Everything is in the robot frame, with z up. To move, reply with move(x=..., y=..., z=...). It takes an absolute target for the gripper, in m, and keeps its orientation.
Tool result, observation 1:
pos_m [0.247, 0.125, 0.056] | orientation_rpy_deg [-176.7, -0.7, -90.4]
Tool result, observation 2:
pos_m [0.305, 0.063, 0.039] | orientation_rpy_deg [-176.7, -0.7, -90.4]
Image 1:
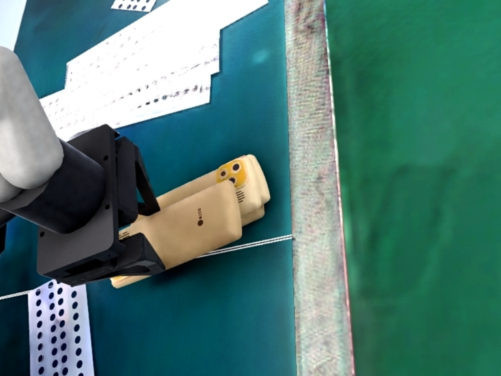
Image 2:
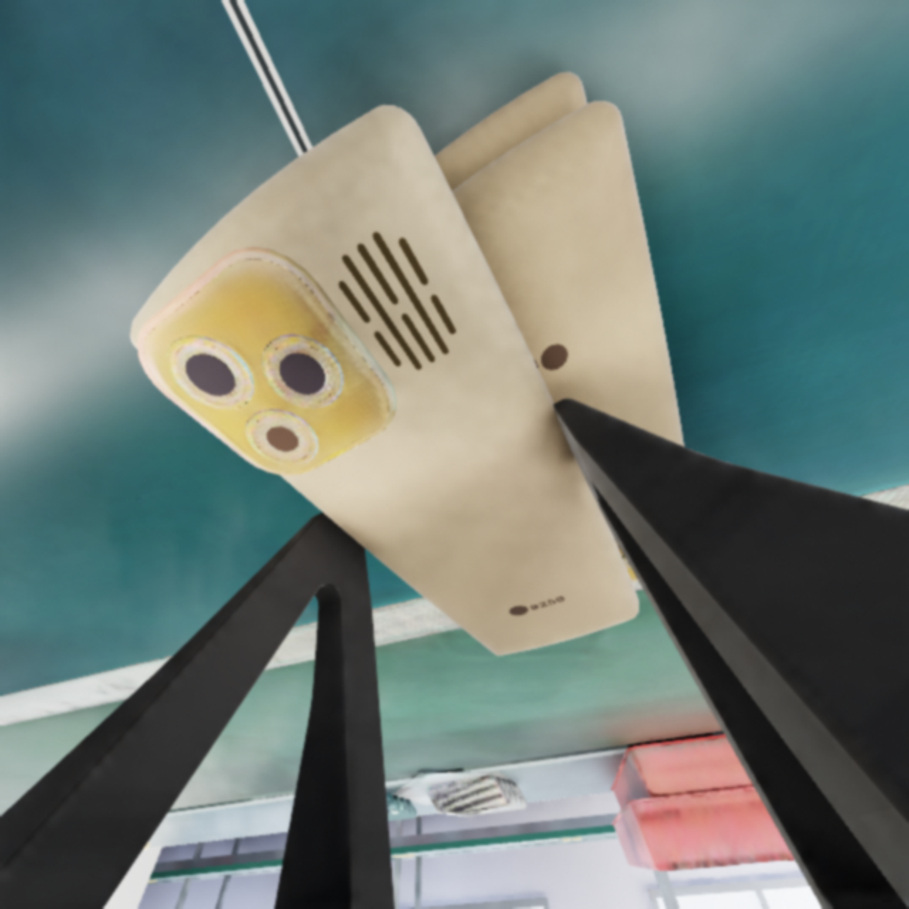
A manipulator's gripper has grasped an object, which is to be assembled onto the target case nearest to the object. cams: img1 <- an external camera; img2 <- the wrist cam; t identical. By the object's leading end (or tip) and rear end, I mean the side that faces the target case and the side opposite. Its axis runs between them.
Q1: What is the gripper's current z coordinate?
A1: 0.039 m
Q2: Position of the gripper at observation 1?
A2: [0.247, 0.125, 0.056]
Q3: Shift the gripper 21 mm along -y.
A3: move(x=0.305, y=0.042, z=0.039)
